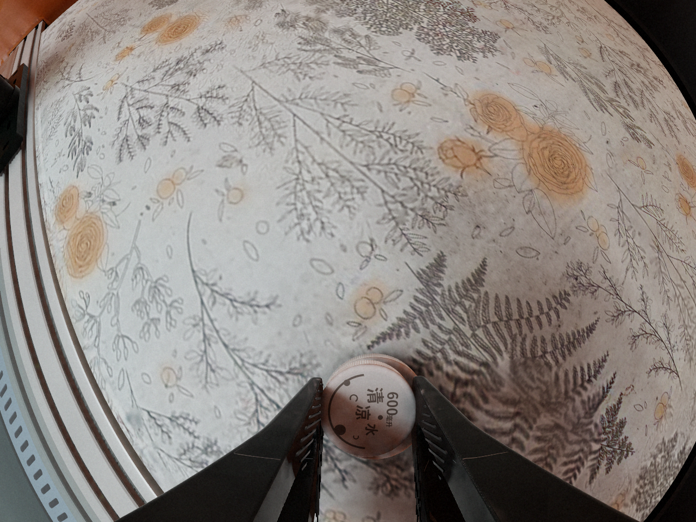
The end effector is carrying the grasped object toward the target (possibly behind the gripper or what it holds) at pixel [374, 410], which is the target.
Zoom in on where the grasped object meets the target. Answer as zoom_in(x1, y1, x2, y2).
zoom_in(250, 262, 510, 522)
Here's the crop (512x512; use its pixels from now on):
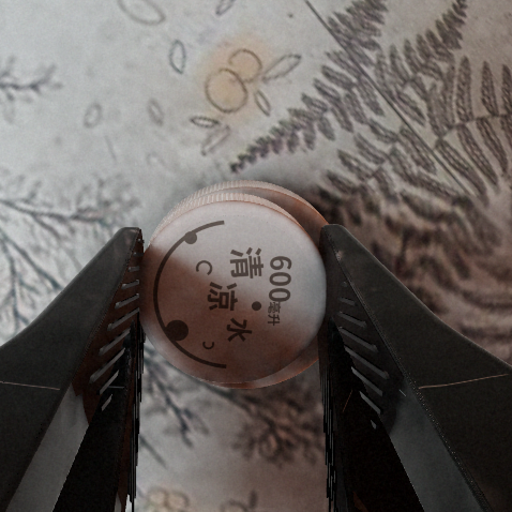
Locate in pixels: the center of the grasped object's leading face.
(230, 277)
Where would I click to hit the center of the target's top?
(244, 293)
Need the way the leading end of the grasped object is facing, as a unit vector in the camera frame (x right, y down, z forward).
[0.04, 0.26, 0.96]
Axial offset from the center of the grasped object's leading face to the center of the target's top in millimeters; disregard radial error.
Unclear from nearly end-on: about 0 to 11 mm. A side view would help.
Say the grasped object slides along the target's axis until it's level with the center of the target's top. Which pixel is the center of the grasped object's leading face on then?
(230, 271)
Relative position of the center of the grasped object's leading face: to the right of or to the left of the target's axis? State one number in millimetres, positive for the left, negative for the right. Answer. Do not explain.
3
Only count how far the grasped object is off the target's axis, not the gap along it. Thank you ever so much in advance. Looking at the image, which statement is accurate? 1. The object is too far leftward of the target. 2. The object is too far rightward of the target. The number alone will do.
1
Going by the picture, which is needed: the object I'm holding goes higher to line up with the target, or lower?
lower
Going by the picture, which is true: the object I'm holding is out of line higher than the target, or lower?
higher
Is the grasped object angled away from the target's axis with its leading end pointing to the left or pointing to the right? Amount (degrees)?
Left, 0.6 degrees
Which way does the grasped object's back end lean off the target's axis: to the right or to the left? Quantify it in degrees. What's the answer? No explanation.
Right, 0.6 degrees
